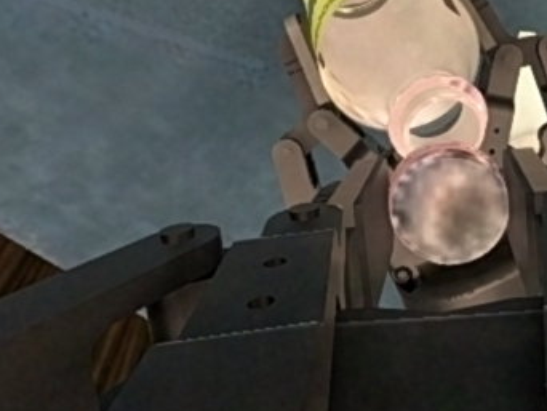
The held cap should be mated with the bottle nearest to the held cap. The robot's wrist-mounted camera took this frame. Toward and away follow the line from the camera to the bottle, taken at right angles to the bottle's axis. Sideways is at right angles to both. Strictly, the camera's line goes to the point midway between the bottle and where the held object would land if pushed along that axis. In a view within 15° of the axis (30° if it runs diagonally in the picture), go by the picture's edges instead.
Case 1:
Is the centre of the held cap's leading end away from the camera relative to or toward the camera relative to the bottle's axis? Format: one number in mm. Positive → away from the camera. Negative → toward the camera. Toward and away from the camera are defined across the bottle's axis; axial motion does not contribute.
-3.0
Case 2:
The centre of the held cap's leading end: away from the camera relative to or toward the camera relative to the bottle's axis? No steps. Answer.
Toward
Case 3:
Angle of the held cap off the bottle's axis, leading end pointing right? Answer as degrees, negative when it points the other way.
6.3
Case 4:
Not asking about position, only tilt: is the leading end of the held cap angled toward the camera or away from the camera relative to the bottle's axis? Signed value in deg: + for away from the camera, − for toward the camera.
19.5
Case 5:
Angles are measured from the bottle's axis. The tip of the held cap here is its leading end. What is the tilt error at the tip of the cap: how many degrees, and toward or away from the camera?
19.5° away from the camera
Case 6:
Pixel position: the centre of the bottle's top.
[444, 133]
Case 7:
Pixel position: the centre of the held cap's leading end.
[447, 196]
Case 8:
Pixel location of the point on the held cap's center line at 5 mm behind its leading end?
[447, 203]
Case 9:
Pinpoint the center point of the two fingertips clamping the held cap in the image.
[447, 203]
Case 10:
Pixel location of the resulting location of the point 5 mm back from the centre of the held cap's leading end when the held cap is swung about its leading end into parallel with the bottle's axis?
[452, 208]
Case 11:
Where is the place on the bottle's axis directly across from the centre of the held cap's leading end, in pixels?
[475, 195]
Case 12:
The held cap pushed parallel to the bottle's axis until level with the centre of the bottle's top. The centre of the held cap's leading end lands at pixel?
[421, 134]
